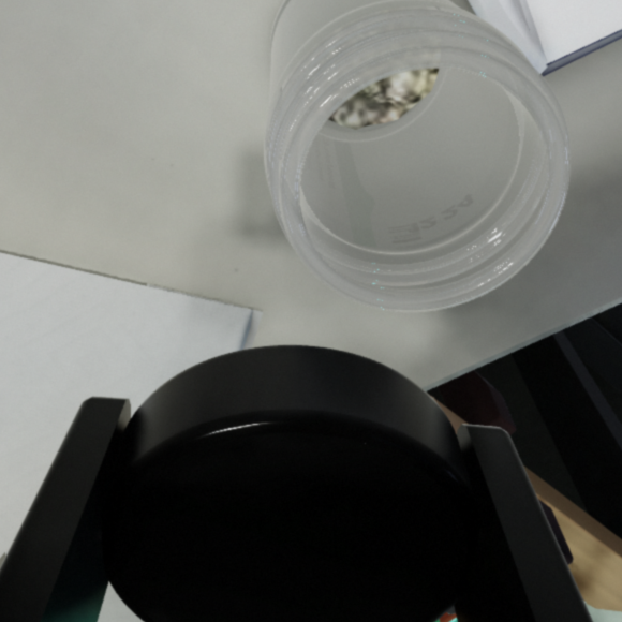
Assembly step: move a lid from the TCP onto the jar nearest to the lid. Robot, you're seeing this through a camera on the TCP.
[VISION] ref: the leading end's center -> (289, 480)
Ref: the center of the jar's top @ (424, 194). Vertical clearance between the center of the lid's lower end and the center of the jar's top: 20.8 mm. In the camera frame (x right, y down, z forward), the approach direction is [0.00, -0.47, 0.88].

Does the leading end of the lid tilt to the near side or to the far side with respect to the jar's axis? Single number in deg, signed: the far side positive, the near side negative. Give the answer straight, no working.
-1

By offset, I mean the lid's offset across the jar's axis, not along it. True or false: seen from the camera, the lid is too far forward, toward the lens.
False

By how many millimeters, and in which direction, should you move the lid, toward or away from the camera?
31.8 mm toward the camera
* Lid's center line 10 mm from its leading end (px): (289, 540)
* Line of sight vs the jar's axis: 27°
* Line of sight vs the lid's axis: 49°
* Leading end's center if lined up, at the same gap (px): (457, 265)
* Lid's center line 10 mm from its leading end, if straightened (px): (289, 539)
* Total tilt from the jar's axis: 1°
